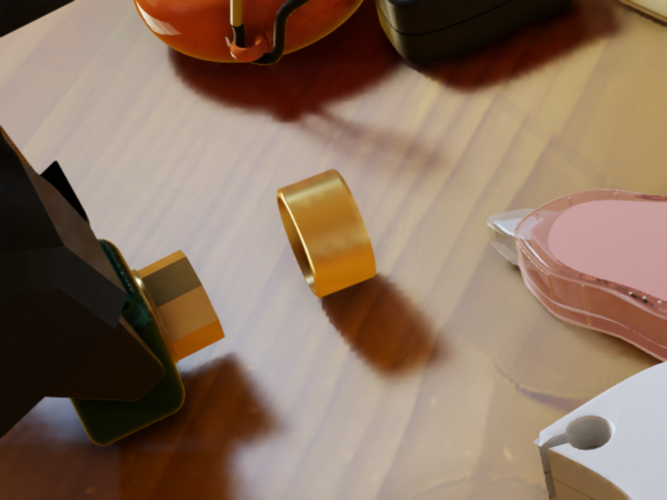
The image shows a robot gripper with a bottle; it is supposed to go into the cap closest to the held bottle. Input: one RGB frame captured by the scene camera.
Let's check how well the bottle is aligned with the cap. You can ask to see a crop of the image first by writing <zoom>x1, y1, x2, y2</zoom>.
<zoom>80, 90, 360, 370</zoom>
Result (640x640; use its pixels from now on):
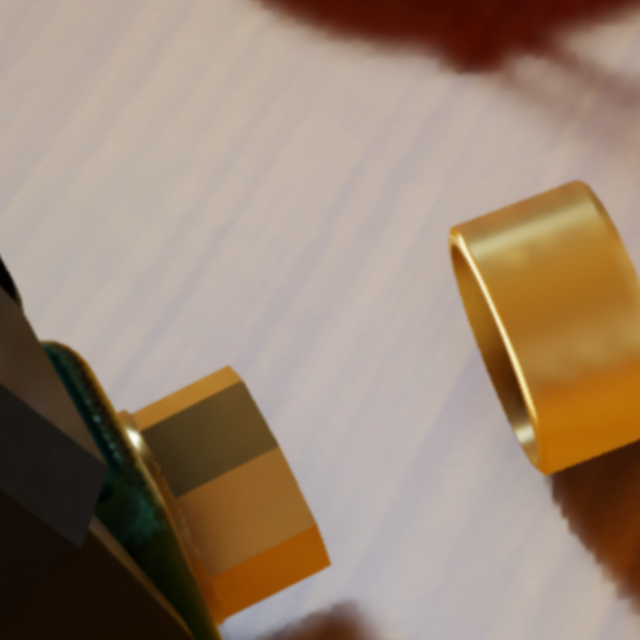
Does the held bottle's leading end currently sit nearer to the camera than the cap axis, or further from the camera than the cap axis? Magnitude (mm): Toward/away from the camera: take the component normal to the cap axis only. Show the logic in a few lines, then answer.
Leading end at [283, 463], cap at [493, 353]
Gap along the axis ≈ 27.3 mm
Pushed straight in, it lands at [507, 377]
Its miss has a component of 3.8 px nearer to the camera
Scale that way ≈ 0.94 px/mm
Offset = 3.8 / 0.94 = 4.0 mm
Final answer: 4.0 mm nearer
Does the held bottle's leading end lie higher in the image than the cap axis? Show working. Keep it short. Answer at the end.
Leading end at [283, 463], cap at [493, 353]
Gap along the axis ≈ 27.3 mm
Pushed straight in, it lands at [507, 377]
Its miss has a component of 27.3 px toward the bottom of the picture
Scale that way ≈ 8.77 px/mm
Offset = 27.3 / 8.77 = 3.1 mm
Final answer: no
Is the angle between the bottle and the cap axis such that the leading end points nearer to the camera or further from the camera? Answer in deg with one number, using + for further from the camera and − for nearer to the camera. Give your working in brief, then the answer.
If it were straight, the bottle would be seen about 87° from end-on
It's seen about 86° from end-on
Its back end leans 87 - 86 = 1° nearer to the camera, so its leading end points further from the camera
Final answer: +1
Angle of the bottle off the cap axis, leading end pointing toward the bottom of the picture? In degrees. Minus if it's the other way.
-4
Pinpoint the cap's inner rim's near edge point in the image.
[505, 347]
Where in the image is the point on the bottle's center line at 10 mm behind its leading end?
[202, 501]
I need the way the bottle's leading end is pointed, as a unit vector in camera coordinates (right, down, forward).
[0.89, -0.42, 0.15]
